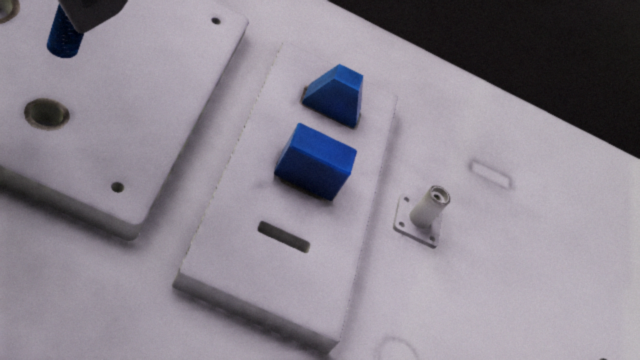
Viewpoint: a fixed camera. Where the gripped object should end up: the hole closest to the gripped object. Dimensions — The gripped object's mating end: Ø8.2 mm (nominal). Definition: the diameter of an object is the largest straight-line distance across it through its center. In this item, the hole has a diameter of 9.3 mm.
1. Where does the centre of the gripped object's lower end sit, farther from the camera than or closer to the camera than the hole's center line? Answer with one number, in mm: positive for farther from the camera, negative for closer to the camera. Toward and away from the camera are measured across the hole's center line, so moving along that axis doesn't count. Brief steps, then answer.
Leading end at (62, 48), hole at (46, 114)
Gap along the axis ≈ 28.9 mm
Pushed straight in, it lands at (48, 118)
Its miss has a component of 4.0 px closer to the camera
Scale that way ≈ 2.51 px/mm
Offset = 4.0 / 2.51 = 1.6 mm
Answer: -1.6
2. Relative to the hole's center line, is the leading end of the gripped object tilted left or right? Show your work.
Leading end at (62, 48)
10 mm back along its center line: (71, 20)
If it were straight, that would be at (67, 20)
The difference has a component of 3.5 px right
At about 4.11 px/mm, that's 3.5 / 4.11 = 0.9 mm
Its back end leans asin(0.9 / 10) = 5° that way, so its leading end points left
Answer: Left
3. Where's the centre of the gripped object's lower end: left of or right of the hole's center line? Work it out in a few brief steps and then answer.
Leading end at (62, 48), hole at (46, 114)
Gap along the axis ≈ 28.9 mm
Pushed straight in, it lands at (48, 118)
Its miss has a component of 2.3 px right
Scale that way ≈ 3.6 px/mm
Offset = 2.3 / 3.6 = 0.6 mm
Answer: Right
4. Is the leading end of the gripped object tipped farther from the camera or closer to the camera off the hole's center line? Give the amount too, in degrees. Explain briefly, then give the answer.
Leading end at (62, 48)
10 mm back along its center line: (71, 20)
If it were straight, that would be at (67, 20)
The difference has a component of 0.8 px farther from the camera
At about 2.55 px/mm, that's 0.8 / 2.55 = 0.3 mm
Its back end leans asin(0.3 / 10) = 2° that way, so its leading end points closer to the camera
Answer: Closer, 2°
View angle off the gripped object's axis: 49°
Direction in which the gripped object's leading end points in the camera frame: [-0.46, 0.60, 0.65]
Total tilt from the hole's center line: 5°
